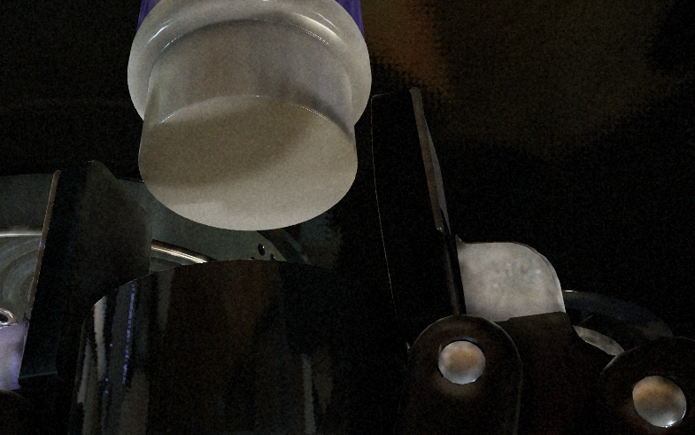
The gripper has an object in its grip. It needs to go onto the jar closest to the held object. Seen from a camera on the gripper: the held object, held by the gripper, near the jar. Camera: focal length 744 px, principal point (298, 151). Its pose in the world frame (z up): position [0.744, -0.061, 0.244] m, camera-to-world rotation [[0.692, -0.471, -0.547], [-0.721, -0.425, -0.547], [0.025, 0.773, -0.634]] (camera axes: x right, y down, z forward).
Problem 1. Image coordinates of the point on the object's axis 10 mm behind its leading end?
(245, 410)
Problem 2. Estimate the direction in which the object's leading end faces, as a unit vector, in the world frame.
[0.00, 0.02, -1.00]
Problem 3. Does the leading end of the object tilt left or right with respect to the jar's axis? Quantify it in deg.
Left, 1 deg
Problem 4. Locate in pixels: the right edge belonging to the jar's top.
(357, 173)
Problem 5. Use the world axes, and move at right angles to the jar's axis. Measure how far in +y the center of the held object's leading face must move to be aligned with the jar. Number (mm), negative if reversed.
-4
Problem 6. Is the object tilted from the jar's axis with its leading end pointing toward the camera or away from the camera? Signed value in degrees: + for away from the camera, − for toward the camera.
-1
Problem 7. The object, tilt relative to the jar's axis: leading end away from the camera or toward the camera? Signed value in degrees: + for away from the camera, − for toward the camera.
-1
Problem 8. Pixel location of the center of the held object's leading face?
(245, 339)
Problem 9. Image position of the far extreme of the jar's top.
(247, 232)
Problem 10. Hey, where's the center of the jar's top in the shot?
(248, 171)
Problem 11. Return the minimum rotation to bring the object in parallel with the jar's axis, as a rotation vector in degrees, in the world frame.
[-1, 0, 0]
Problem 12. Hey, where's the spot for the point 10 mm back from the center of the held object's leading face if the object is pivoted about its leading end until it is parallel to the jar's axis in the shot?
(244, 410)
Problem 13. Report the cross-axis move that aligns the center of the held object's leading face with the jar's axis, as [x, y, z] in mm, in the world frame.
[-5.2, -4.2, 0.0]
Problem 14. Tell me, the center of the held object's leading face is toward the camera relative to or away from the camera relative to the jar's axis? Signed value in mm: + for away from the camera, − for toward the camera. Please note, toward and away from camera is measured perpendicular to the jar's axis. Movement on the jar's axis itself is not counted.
-7
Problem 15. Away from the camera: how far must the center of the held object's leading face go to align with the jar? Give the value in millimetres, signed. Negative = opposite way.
7
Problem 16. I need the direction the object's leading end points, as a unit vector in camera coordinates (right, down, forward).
[-0.04, -0.78, 0.62]
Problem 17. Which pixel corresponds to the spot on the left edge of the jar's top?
(137, 169)
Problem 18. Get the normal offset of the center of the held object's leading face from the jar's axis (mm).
7 mm
